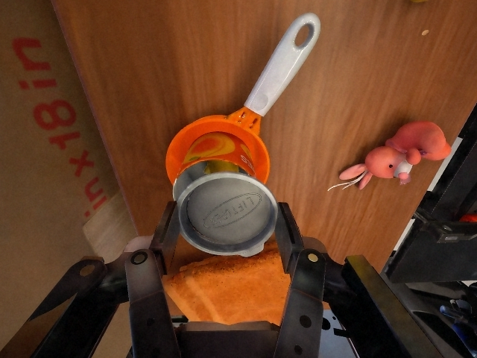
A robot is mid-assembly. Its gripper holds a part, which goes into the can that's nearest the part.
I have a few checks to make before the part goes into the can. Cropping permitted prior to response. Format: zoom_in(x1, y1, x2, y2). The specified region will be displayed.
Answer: zoom_in(110, 120, 310, 320)
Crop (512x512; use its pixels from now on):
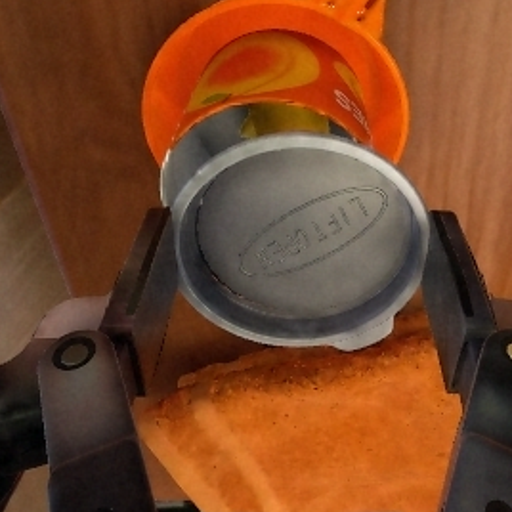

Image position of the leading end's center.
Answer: (300, 231)

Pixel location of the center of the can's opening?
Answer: (271, 196)

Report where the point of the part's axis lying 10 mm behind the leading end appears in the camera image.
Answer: (300, 255)

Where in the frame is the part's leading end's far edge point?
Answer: (294, 315)

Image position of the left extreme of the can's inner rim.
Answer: (163, 191)

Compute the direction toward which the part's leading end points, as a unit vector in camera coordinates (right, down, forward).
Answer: [-0.04, -0.47, 0.88]

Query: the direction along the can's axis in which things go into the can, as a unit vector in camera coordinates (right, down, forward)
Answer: [-0.03, -0.53, 0.85]

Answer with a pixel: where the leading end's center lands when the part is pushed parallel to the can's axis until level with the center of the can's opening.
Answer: (301, 190)

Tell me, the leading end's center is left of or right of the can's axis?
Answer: right

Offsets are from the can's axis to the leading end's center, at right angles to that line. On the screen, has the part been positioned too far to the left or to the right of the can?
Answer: It has been positioned too far to the right.

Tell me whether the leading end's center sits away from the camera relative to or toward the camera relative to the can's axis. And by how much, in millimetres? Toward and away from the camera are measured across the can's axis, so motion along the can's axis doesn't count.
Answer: toward, 2.7 mm

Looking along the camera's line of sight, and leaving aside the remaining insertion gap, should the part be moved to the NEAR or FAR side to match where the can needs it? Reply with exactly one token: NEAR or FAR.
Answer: FAR

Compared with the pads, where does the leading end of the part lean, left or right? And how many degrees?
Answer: 0°

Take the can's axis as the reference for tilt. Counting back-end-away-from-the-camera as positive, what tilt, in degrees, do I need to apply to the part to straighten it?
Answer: 4 degrees
